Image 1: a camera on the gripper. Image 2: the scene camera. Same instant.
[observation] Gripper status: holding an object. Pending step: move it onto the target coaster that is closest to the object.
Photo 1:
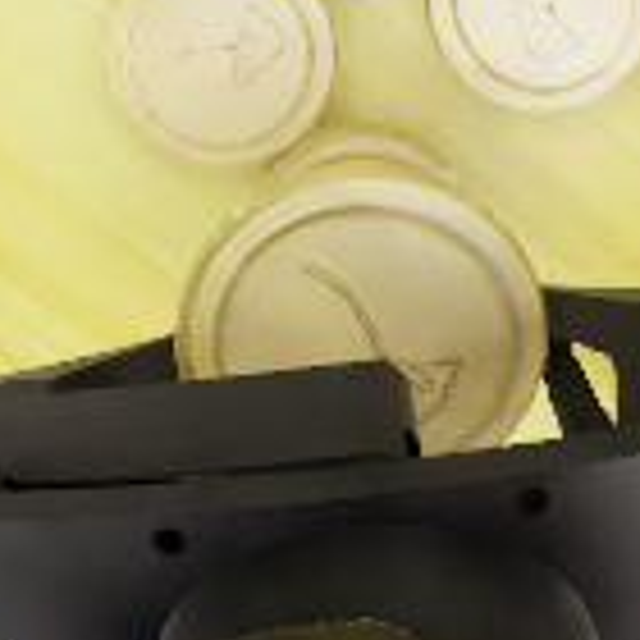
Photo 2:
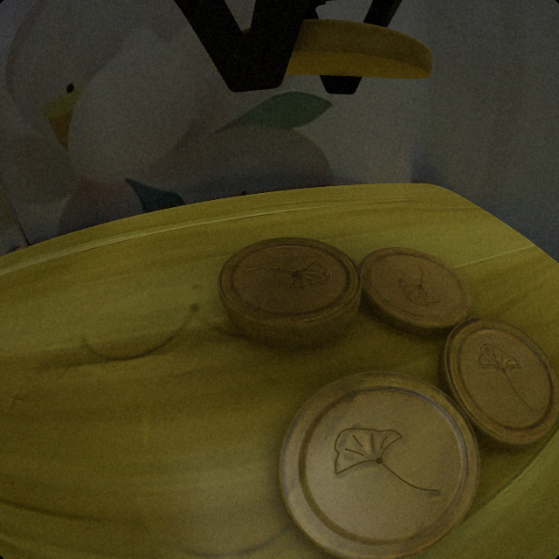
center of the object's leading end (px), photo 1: (361, 336)
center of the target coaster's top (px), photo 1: (362, 247)
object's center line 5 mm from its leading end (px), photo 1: (361, 347)
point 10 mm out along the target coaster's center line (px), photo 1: (362, 257)
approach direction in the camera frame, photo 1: [0.01, -0.33, 0.94]
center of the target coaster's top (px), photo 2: (289, 271)
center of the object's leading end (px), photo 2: (323, 67)
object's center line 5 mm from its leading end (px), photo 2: (322, 55)
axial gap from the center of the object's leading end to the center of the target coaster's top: 101 mm
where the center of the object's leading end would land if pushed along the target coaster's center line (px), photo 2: (315, 280)
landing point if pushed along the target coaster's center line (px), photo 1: (360, 203)
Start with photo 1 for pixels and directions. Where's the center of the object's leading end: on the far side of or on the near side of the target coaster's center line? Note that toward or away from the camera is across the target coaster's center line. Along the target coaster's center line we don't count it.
near side
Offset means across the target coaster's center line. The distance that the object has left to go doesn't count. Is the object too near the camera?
Yes
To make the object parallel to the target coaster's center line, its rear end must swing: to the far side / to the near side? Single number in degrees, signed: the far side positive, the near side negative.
-1
